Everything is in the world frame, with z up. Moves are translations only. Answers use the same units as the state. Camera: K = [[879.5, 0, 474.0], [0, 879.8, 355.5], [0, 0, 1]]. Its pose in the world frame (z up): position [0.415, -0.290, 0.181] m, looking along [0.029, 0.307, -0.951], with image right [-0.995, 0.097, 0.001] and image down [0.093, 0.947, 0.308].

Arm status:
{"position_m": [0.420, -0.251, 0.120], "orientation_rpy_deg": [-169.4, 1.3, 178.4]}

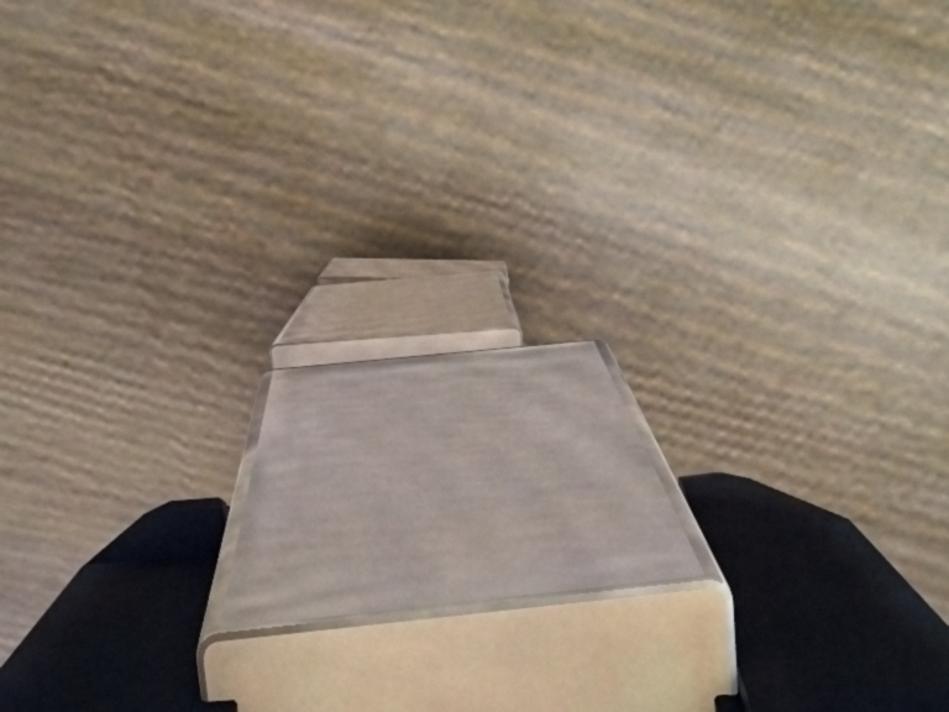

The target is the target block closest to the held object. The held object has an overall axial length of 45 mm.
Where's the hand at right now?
[0.420, -0.251, 0.120]

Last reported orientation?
[-169.4, 1.3, 178.4]

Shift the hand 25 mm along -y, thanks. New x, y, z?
[0.420, -0.276, 0.120]

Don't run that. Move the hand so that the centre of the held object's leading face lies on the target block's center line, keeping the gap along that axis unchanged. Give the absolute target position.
[0.427, -0.245, 0.120]
